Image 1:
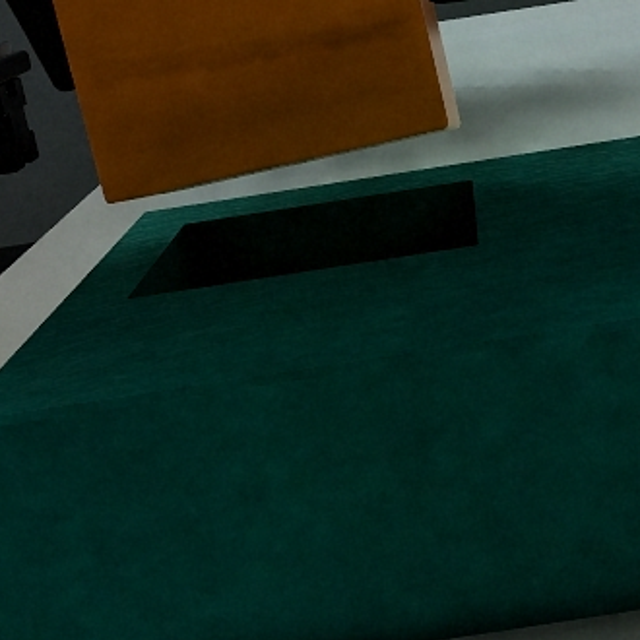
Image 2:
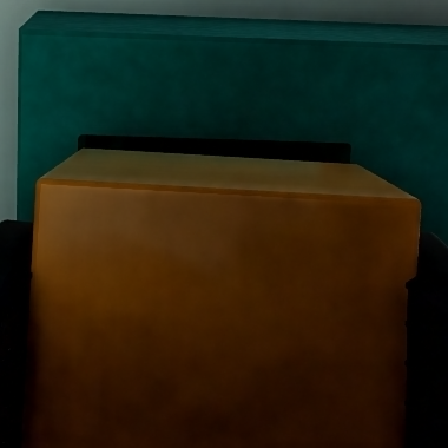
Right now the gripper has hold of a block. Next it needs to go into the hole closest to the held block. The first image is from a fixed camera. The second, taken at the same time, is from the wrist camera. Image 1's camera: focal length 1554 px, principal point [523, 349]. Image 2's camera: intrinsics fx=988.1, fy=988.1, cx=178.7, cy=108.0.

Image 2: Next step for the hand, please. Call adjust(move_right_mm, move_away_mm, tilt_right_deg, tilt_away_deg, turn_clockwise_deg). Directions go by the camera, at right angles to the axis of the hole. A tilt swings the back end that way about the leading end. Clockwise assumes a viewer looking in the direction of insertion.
adjust(0.3, -0.3, 2, 10, -1)

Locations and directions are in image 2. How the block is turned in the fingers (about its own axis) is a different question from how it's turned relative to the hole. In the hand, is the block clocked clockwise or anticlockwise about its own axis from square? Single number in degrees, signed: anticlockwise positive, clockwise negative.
-1
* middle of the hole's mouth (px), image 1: [316, 233]
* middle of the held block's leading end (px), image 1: [301, 162]
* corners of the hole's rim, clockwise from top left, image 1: [184, 224], [473, 179], [478, 245], [126, 299]
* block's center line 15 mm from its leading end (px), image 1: [272, 44]
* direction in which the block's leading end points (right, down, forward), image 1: [0.22, 0.97, 0.14]
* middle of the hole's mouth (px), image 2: [209, 268]
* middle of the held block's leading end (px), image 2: [212, 293]
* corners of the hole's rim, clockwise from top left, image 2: [78, 134], [352, 143], [332, 394], [72, 389]
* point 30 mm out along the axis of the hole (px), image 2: [226, 355]
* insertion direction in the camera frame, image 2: [-0.04, -0.20, 0.98]
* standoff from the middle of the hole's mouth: 9.3 mm
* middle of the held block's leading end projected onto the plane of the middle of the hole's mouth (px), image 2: [207, 270]
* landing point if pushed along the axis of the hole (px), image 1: [314, 234]

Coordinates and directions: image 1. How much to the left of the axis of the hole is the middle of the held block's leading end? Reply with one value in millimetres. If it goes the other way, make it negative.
0.3
